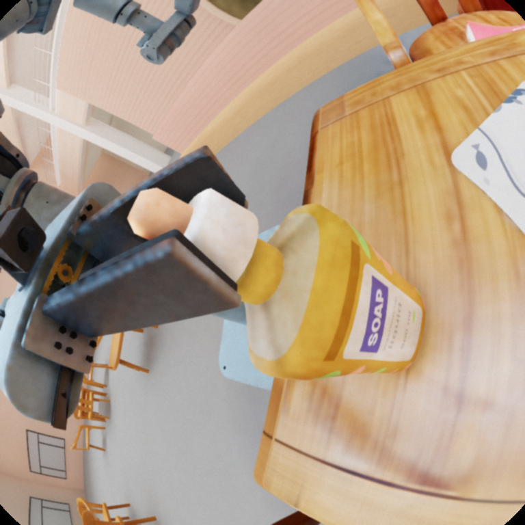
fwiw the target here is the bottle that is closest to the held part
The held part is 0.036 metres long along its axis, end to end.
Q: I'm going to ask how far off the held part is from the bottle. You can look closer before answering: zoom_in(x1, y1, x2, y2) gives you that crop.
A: zoom_in(110, 150, 310, 350)
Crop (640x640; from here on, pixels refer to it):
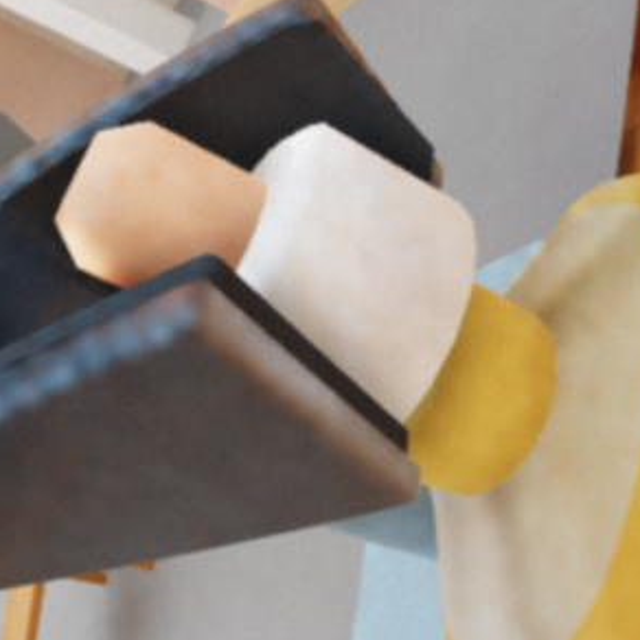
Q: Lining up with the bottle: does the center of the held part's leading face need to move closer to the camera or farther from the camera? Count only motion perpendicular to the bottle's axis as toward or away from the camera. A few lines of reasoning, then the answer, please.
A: Leading end at x=385, y=327, bottle at x=385, y=359
Gap along the axis ≈ 3.8 mm
Pushed straight on, it lands at x=413, y=339
Its miss has a component of 17.8 px closer to the camera
Scale that way ≈ 4.39 px/mm
Offset = 17.8 / 4.39 = 4.1 mm
Answer: farther
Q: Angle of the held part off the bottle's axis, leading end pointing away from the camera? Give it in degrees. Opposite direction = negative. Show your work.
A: If it were straight, the held part would be seen about 62° from end-on
It's seen about 67° from end-on
Its back end leans 67 - 62 = 5° farther from the camera, so its leading end points closer to the camera
Answer: -5
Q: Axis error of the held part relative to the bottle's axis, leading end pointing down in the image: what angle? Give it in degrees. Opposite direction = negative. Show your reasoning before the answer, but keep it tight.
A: Leading end at x=385, y=327
30 mm back along its center line: x=131, y=202
If it were straight, that would be at x=128, y=214
The difference has a component of 12.4 px up in the image
At about 10.61 px/mm, that's 12.4 / 10.61 = 1.2 mm
Its back end leans asin(1.2 / 30) = 2° that way, so its leading end points down in the image
Answer: 2
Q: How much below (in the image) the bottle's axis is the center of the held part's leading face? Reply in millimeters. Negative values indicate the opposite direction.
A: -3.3
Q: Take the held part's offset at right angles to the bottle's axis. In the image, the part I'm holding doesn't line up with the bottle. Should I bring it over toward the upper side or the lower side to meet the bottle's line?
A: lower
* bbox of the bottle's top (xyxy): [327, 259, 456, 465]
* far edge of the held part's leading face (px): x=339, y=310
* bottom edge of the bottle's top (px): x=343, y=459
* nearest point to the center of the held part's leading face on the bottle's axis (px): x=358, y=347
